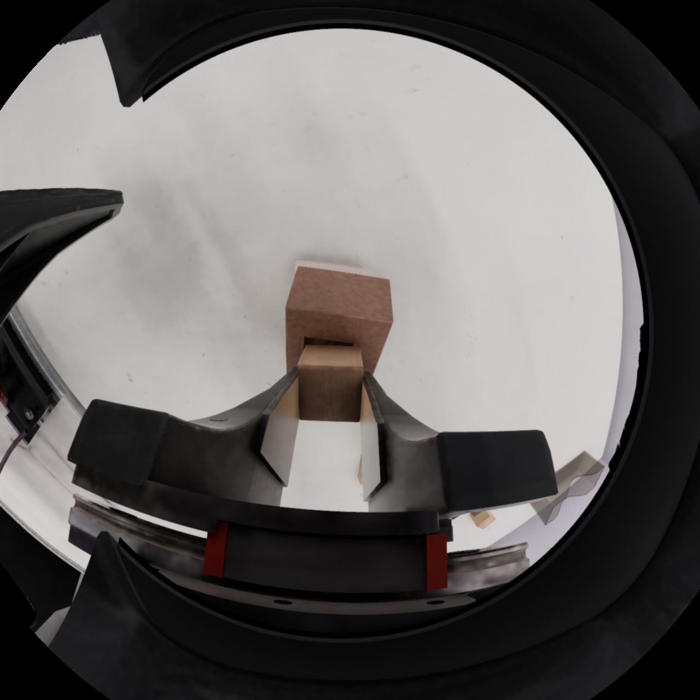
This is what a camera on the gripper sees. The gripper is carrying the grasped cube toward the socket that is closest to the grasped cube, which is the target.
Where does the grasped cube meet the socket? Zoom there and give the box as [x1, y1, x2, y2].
[270, 290, 420, 440]
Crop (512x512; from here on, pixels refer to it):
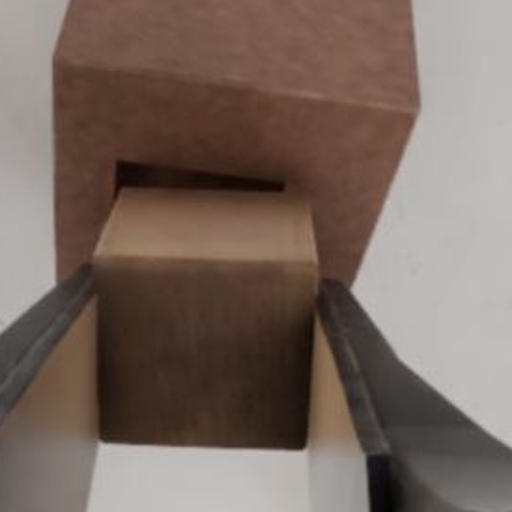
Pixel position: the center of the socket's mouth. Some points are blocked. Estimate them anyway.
(194, 232)
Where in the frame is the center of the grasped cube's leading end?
(212, 274)
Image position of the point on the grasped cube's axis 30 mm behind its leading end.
(203, 359)
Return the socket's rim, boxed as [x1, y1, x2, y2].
[100, 158, 302, 295]
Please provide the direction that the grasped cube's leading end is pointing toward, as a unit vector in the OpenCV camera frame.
[-0.01, -0.33, 0.94]
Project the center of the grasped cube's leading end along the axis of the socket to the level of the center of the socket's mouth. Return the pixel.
(216, 232)
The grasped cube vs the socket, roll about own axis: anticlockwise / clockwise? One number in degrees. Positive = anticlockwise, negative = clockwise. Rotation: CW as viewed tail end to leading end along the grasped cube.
+7
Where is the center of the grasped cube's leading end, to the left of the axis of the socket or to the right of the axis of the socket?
right
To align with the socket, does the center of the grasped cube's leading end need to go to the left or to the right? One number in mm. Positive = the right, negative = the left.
-3.8
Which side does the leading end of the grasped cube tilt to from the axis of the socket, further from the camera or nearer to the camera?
further
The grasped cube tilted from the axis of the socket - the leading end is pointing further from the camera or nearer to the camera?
further
